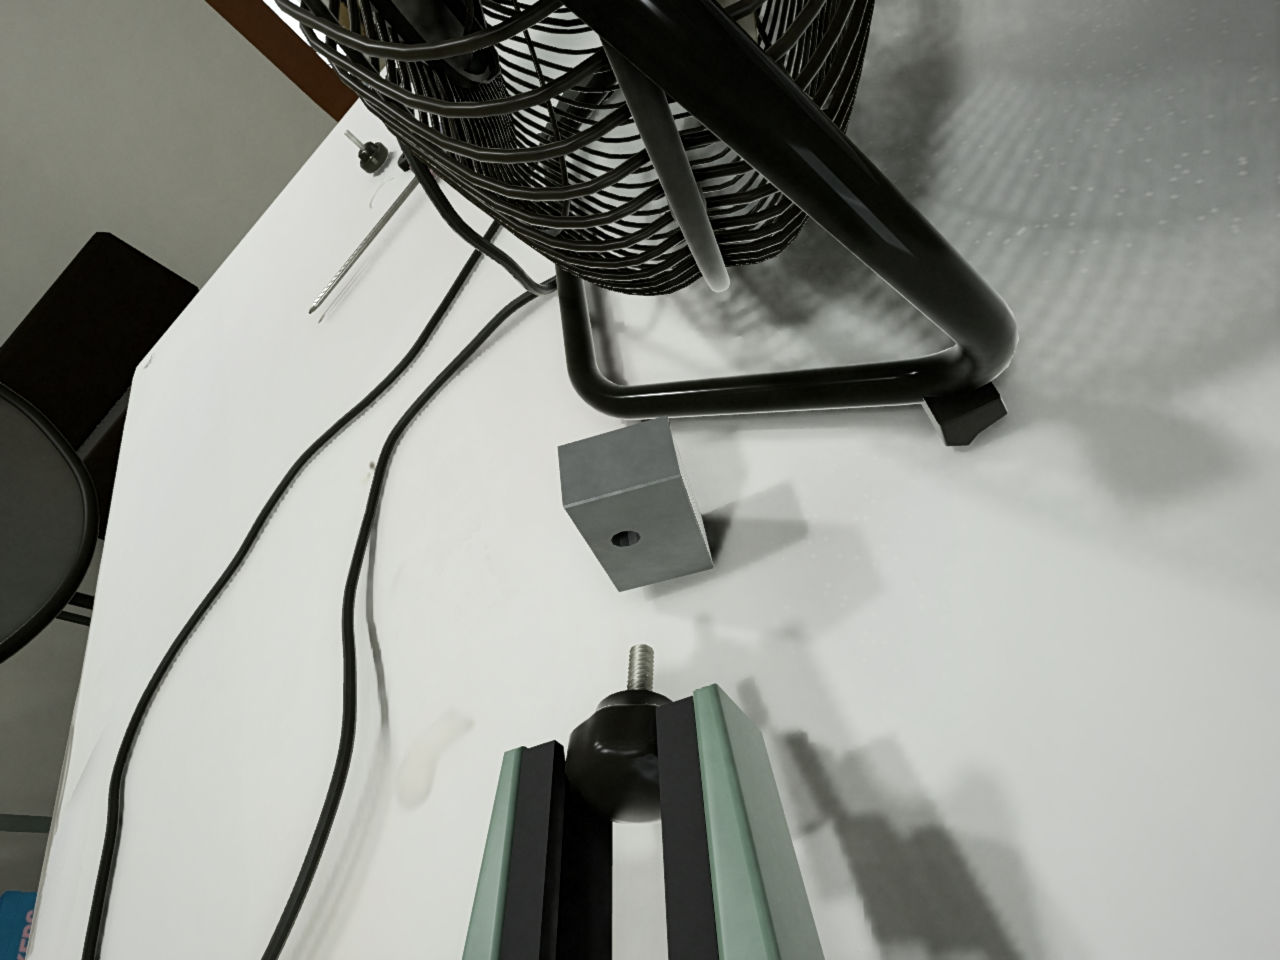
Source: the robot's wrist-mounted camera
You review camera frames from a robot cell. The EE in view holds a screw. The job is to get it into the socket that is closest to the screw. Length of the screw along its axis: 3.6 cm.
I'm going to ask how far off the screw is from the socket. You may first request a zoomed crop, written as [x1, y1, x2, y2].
[430, 490, 780, 840]
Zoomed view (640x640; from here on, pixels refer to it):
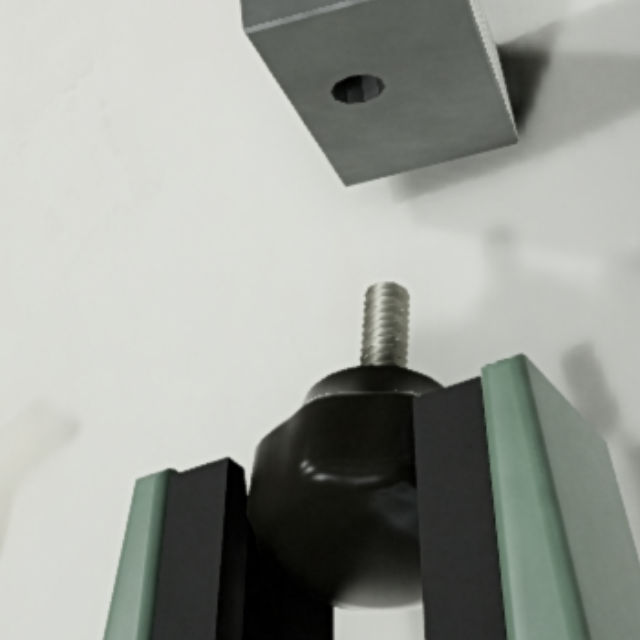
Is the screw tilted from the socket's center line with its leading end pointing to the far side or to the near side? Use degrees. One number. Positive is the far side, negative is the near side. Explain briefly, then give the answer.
If it were straight, the screw would be seen about 68° from end-on
It's seen about 49° from end-on
Its back end leans 68 - 49 = 19° to the near side, so its leading end points to the far side
Final answer: 19
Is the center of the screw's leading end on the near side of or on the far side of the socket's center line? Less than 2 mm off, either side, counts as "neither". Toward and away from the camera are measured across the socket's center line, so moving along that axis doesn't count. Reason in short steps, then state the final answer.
Leading end at (387, 297), socket at (357, 89)
Gap along the axis ≈ 30.9 mm
Pushed straight in, it lands at (355, 88)
Its miss has a component of 1.3 px to the near side
Scale that way ≈ 3.77 px/mm
Offset = 1.3 / 3.77 = 0.3 mm
Final answer: neither
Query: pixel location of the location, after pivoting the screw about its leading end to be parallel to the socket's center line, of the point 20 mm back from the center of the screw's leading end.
(412, 461)
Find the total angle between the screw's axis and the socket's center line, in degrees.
22°
